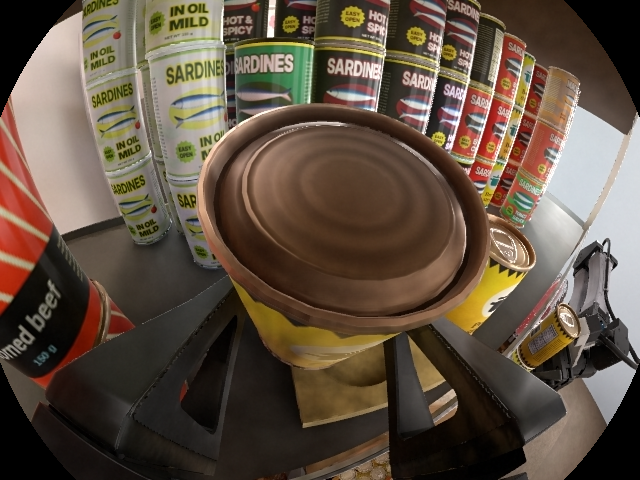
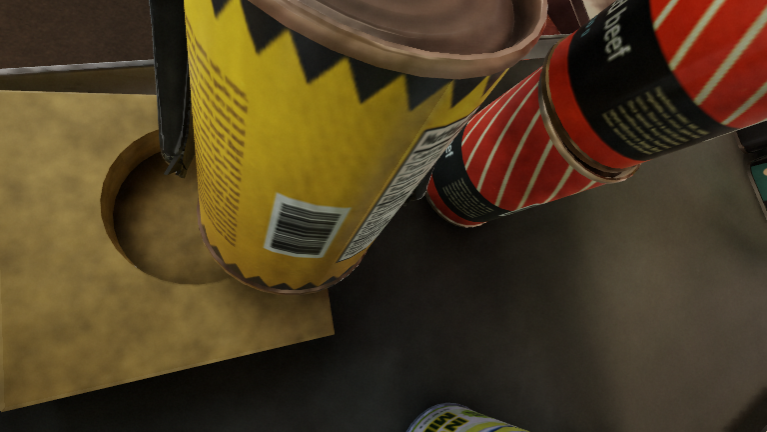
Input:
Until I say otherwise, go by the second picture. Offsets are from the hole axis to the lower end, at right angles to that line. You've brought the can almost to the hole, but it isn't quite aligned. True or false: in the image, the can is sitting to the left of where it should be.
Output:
False
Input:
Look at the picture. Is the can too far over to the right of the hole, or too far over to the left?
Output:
right
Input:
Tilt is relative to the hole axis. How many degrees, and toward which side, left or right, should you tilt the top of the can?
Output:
3 degrees, right
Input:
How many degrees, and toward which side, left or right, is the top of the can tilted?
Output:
3 degrees, left
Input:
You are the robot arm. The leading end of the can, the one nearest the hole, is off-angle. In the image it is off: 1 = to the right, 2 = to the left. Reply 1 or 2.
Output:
1
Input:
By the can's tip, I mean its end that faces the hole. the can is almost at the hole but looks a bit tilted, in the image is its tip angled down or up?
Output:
its tip is angled down.
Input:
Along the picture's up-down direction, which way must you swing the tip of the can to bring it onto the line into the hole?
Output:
Upward
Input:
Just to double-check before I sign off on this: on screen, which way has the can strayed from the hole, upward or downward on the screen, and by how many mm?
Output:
Downward, 5 mm
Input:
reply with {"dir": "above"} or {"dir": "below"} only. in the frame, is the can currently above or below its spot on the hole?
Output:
{"dir": "below"}
